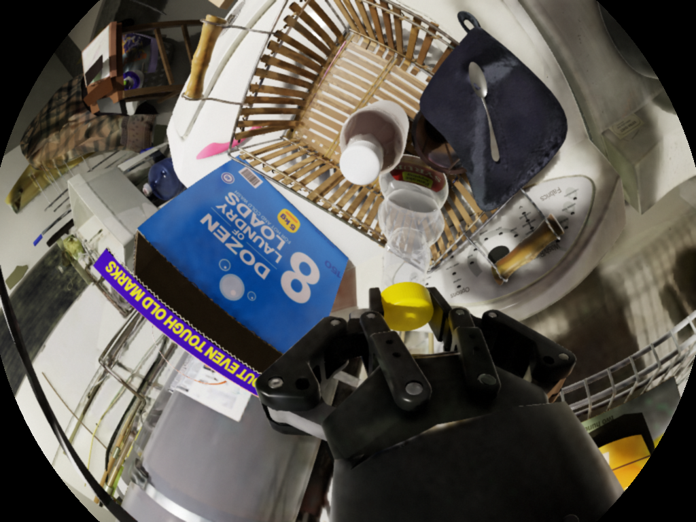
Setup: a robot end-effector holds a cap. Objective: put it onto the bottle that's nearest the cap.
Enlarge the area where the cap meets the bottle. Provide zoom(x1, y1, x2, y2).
zoom(360, 240, 460, 340)
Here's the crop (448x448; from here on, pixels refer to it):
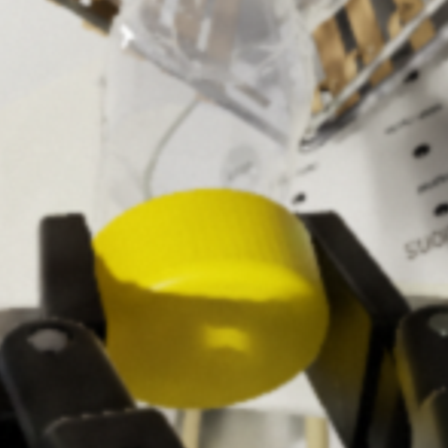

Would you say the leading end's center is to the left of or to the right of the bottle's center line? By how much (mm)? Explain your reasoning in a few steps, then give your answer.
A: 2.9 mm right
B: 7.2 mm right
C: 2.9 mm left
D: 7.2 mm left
Leading end at (196, 266), bottle at (182, 223)
Gap along the axis ≈ 9.1 mm
Pushed straight on, it lands at (201, 222)
Its miss has a component of 18.8 px to the right
Scale that way ≈ 6.41 px/mm
Offset = 18.8 / 6.41 = 2.9 mm
So: A

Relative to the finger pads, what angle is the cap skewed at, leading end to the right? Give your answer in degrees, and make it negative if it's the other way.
-1

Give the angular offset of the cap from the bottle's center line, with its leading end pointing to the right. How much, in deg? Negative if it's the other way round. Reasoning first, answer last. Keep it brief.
Leading end at (196, 266)
10 mm back along its center line: (206, 319)
If it were straight, that would be at (190, 318)
The difference has a component of 15.3 px to the right
At about 6.94 px/mm, that's 15.3 / 6.94 = 2.2 mm
Its rear end leans asin(2.2 / 10) = 13° that way, so its leading end points to the left
So: -13

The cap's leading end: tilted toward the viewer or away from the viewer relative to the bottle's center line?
toward
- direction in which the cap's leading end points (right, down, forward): [0.01, -0.66, 0.75]
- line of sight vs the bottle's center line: 46 degrees
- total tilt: 13 degrees
